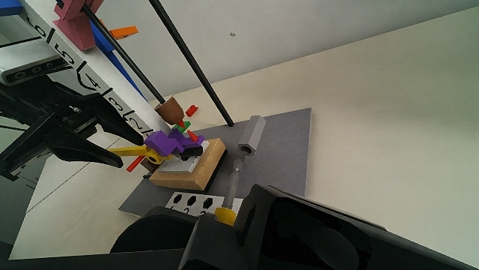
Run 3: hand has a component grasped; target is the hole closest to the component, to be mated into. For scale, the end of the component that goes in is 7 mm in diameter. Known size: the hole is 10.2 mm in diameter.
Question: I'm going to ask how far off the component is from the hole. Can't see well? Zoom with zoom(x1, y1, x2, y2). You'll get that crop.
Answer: zoom(180, 120, 280, 220)
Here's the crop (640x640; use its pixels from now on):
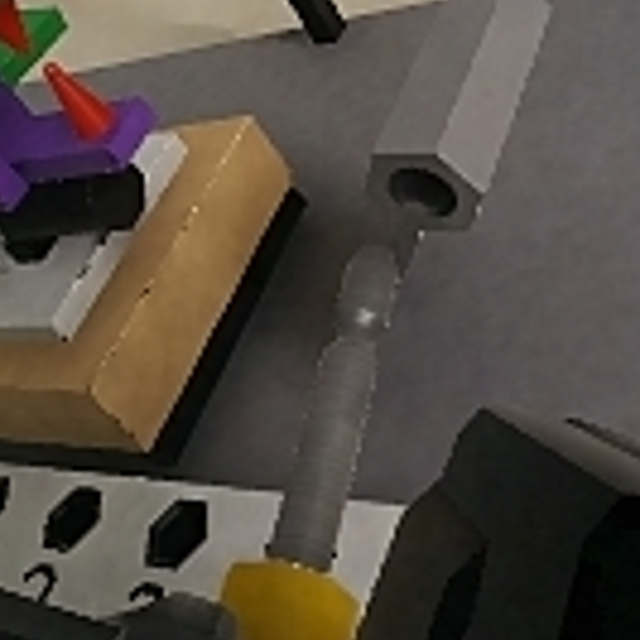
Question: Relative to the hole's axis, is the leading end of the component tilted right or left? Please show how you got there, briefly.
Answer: Leading end at [377, 252]
30 mm back along its center line: [325, 457]
If it were straight, that would be at [291, 452]
The difference has a component of 32.9 px right
At about 8.69 px/mm, that's 32.9 / 8.69 = 3.8 mm
Its rear end leans asin(3.8 / 30) = 7° that way, so its leading end points left
So: left
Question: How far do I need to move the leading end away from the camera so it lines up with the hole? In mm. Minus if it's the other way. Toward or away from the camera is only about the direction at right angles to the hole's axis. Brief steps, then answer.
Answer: Leading end at [377, 252], hole at [421, 193]
Gap along the axis ≈ 9.7 mm
Pushed straight in, it lands at [400, 198]
Its miss has a component of 13.6 px away from the camera
Scale that way ≈ 4.29 px/mm
Offset = 13.6 / 4.29 = 3.2 mm
So: -3.2
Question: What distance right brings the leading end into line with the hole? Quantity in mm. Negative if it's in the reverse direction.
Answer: 2.4
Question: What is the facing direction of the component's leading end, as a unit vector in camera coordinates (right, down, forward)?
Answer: [0.20, -0.68, 0.70]
